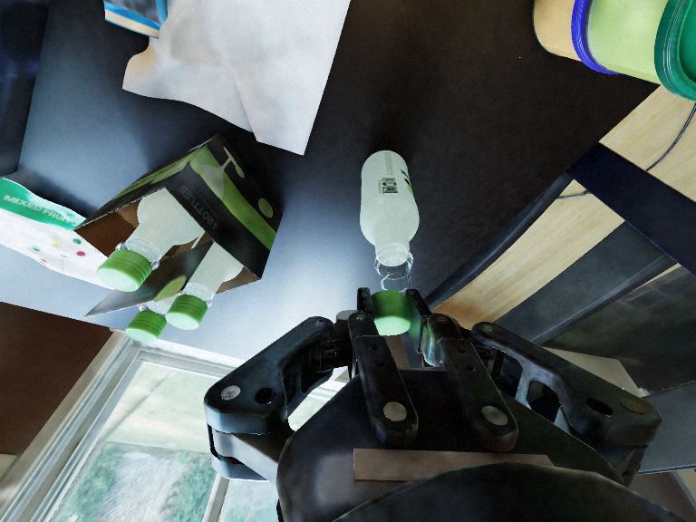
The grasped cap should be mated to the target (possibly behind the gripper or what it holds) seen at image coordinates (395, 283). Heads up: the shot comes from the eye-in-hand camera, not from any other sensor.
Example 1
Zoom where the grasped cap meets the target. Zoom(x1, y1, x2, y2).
zoom(340, 250, 440, 350)
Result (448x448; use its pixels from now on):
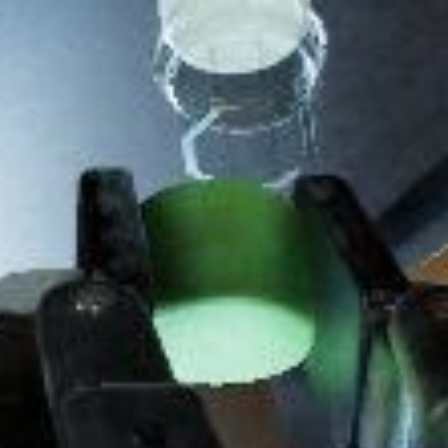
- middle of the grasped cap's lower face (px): [212, 227]
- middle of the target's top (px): [249, 149]
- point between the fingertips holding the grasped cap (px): [207, 235]
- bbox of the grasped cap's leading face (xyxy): [121, 176, 305, 273]
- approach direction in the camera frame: [0.05, -0.69, 0.72]
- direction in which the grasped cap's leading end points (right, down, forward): [0.02, -0.77, 0.64]
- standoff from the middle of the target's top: 14 mm
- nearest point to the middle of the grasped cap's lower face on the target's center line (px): [257, 225]
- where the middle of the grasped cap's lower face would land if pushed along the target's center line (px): [207, 151]

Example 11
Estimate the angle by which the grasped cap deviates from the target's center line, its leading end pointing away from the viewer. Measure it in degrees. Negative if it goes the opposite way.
-6
